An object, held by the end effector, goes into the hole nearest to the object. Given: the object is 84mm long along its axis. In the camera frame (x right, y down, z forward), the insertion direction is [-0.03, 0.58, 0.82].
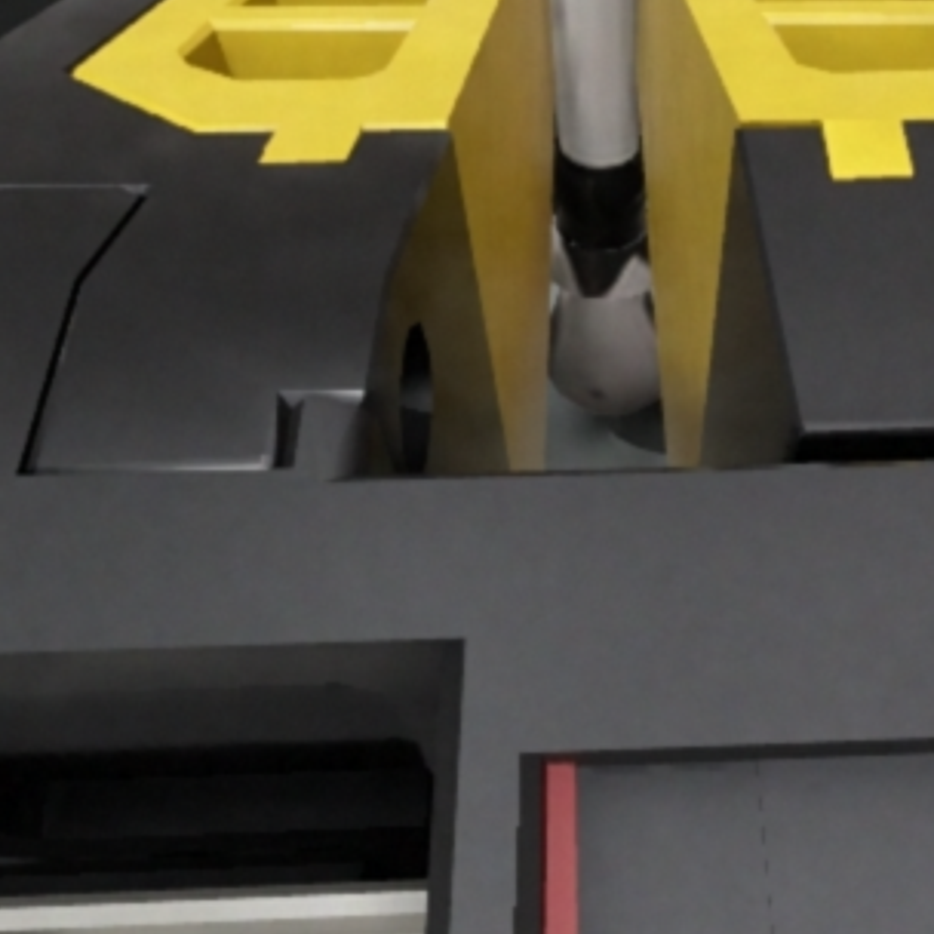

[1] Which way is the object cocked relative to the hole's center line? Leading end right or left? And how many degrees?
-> 0°
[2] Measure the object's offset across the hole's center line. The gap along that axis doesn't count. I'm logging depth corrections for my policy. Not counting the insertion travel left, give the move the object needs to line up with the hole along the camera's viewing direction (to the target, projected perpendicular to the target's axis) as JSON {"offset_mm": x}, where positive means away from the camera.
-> {"offset_mm": -2}
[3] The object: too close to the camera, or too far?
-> Too far
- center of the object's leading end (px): (609, 405)
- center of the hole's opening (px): (675, 427)
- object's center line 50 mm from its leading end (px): (602, 104)
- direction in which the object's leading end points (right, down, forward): [-0.02, 0.56, 0.83]
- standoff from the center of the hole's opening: 2 mm
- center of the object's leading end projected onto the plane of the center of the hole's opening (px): (609, 416)
